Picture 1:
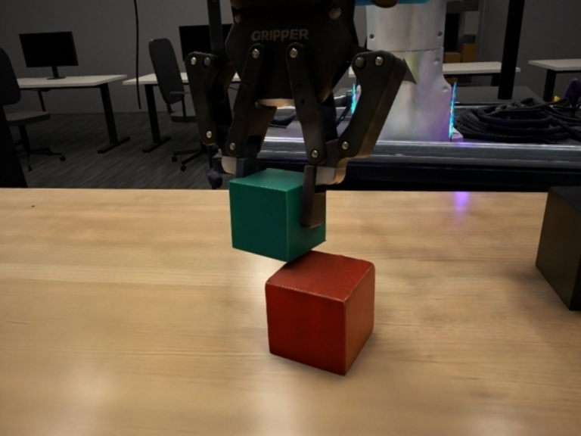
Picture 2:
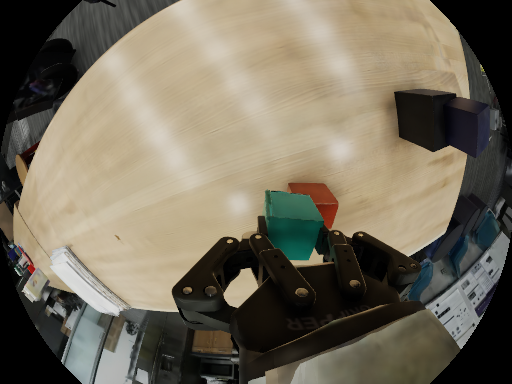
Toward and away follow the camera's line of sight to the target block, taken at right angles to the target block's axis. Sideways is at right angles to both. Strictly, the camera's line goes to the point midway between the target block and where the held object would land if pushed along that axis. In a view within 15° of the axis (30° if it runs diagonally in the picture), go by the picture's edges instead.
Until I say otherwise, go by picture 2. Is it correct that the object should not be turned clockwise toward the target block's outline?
Yes

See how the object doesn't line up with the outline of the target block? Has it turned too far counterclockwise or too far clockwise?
clockwise

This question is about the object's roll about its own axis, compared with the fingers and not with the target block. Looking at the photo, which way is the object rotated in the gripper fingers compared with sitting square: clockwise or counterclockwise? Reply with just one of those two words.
clockwise

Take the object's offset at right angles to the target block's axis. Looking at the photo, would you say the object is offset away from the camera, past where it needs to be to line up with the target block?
No

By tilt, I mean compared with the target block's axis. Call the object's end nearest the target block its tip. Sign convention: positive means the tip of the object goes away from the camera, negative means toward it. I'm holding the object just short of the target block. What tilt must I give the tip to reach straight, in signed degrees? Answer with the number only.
-4

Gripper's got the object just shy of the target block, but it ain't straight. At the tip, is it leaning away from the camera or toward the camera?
Away

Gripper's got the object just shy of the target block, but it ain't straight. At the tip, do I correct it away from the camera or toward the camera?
Toward

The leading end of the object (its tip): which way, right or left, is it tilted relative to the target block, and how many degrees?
Left, 2°

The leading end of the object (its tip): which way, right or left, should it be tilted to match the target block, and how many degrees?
Right, 2°

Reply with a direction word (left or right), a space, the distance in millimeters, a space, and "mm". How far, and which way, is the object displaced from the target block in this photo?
left 26.9 mm

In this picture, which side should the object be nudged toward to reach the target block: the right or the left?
It should be nudged toward the right.

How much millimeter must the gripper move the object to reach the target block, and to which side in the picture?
26.9 mm to the right
